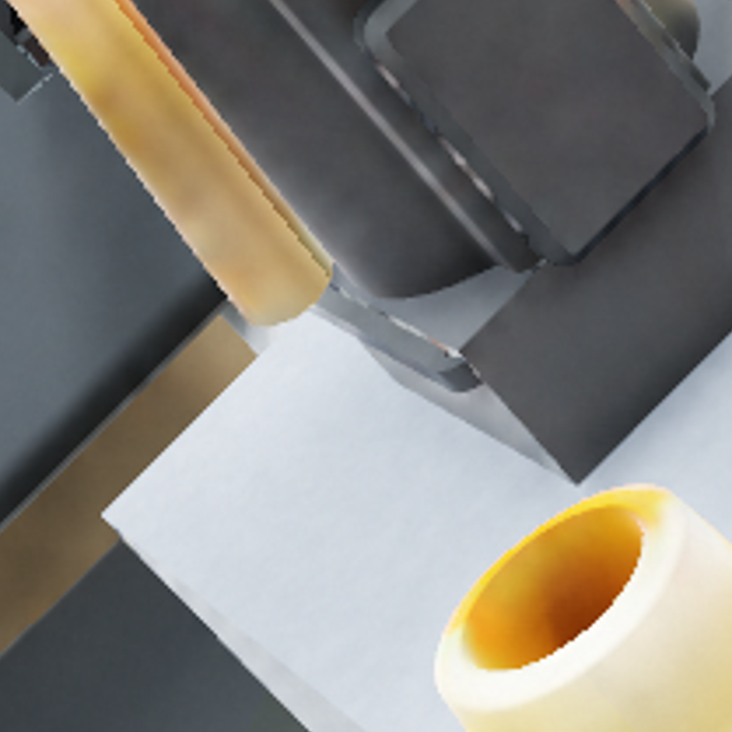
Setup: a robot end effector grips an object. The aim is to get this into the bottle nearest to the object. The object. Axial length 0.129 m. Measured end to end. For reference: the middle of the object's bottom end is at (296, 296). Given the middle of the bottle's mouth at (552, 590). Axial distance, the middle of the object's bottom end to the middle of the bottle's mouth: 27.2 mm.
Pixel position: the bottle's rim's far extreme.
(517, 552)
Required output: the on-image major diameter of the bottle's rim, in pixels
217 px
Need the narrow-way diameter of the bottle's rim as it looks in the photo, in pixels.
104 px
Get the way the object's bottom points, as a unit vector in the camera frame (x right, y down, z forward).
[0.62, 0.57, 0.54]
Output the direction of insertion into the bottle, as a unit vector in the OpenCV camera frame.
[0.64, 0.65, 0.41]
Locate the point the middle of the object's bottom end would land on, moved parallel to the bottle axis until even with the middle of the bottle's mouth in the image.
(545, 572)
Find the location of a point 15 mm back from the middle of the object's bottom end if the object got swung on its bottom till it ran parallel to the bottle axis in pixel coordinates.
(148, 133)
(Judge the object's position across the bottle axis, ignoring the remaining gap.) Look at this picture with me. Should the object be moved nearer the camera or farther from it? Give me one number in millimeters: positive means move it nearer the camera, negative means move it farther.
+2.6 mm
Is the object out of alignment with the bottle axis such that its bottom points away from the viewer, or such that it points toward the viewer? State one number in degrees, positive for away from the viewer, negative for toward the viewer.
9
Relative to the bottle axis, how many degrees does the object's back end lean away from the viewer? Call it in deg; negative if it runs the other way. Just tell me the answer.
-9
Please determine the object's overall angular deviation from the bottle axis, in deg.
9 deg
